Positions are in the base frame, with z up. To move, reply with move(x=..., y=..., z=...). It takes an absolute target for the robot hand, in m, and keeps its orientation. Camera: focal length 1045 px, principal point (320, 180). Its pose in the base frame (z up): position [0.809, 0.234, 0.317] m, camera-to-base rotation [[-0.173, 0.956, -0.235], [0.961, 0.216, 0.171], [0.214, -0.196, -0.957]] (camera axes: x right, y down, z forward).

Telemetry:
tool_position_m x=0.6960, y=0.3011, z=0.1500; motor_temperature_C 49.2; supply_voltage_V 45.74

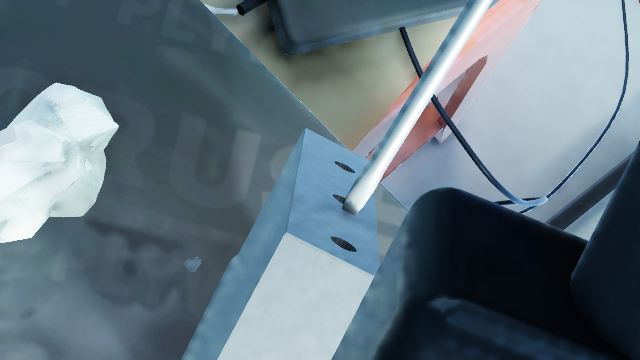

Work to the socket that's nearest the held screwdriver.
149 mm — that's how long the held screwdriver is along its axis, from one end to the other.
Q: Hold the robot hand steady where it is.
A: move(x=0.6960, y=0.3011, z=0.1500)
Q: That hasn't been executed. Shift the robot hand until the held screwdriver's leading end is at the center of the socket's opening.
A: move(x=0.6918, y=0.3015, z=0.1415)
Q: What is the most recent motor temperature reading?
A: 49.2 C
